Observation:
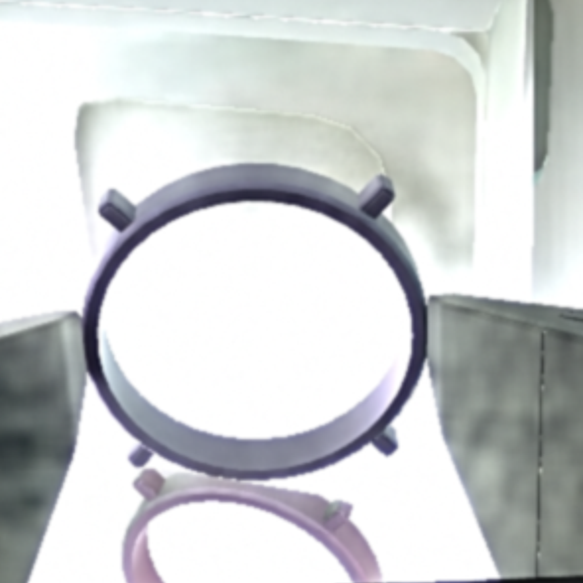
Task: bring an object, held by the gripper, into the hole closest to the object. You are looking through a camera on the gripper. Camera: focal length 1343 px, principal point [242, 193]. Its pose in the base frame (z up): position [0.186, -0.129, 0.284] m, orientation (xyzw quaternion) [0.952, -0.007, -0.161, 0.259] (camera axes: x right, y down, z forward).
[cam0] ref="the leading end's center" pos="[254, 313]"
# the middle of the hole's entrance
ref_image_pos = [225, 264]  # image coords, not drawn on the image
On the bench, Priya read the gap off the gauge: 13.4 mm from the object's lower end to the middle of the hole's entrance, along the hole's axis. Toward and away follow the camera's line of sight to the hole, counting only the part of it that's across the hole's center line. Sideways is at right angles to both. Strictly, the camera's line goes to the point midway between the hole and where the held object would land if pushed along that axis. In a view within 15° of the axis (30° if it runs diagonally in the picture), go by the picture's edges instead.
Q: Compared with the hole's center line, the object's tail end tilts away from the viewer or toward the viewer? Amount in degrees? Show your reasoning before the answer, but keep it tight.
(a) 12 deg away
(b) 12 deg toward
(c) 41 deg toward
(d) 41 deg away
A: Leading end at [254, 313]
10 mm back along its center line: [254, 352]
If it were straight, that would be at [232, 357]
The difference has a component of 12.2 px toward the viewer
At about 5.75 px/mm, that's 12.2 / 5.75 = 2.1 mm
Its tail end leans asin(2.1 / 10) = 12° that way, so its leading end points away from the viewer
Answer: b

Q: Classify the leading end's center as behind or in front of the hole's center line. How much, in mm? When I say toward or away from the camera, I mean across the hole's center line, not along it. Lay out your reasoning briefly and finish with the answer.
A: Leading end at [254, 313], hole at [225, 264]
Gap along the axis ≈ 13.4 mm
Pushed straight in, it lands at [281, 261]
Its miss has a component of 30.0 px toward the viewer
Scale that way ≈ 5.38 px/mm
Offset = 30.0 / 5.38 = 5.6 mm
Answer: 5.6 mm in front

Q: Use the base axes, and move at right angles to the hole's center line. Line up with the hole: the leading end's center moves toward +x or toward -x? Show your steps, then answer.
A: Move to the right ≈ -7.0 mm, along [0.87, -0.49, 0.00]
Move away from the viewer ≈ 5.6 mm, along [-0.49, -0.87, 0.00]
x: -7.0 × 0.87 + 5.6 × -0.49 = -8.8 mm
Answer: -x

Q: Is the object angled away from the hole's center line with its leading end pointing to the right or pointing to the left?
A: left

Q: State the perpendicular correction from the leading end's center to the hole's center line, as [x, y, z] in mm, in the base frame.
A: [-8.9, -1.4, 0.0]

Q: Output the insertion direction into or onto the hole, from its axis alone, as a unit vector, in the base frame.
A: [0.00, 0.00, -1.00]

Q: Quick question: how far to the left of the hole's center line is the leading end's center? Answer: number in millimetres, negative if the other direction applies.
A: -7.0

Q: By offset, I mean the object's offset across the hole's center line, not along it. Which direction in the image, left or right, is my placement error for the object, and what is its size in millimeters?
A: Right, 7.0 mm

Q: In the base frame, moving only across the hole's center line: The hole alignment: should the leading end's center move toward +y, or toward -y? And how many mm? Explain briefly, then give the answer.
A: Move to the right ≈ -7.0 mm, along [0.87, -0.49, 0.00]
Move away from the viewer ≈ 5.6 mm, along [-0.49, -0.87, 0.00]
y: -7.0 × -0.49 + 5.6 × -0.87 = -1.4 mm
Answer: 1.4 mm -y
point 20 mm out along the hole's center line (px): [179, 343]
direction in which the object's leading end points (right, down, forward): [0.01, -0.43, 0.90]
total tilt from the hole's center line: 18 deg
